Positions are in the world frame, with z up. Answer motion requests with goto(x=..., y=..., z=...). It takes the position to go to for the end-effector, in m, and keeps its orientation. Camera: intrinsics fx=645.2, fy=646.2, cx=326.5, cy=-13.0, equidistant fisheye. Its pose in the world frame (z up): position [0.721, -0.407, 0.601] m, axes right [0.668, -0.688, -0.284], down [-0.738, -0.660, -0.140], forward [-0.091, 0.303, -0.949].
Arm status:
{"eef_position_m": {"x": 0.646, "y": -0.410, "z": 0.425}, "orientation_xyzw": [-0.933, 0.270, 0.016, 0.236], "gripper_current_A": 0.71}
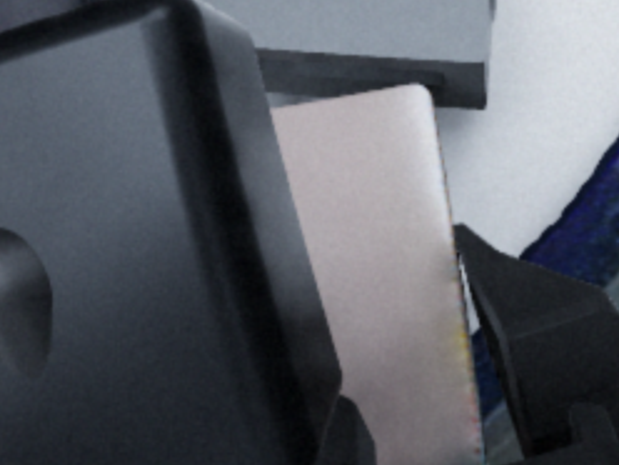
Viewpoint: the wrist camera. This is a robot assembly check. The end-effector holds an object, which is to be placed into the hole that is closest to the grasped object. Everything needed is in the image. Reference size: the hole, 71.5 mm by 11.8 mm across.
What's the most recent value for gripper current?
0.71 A
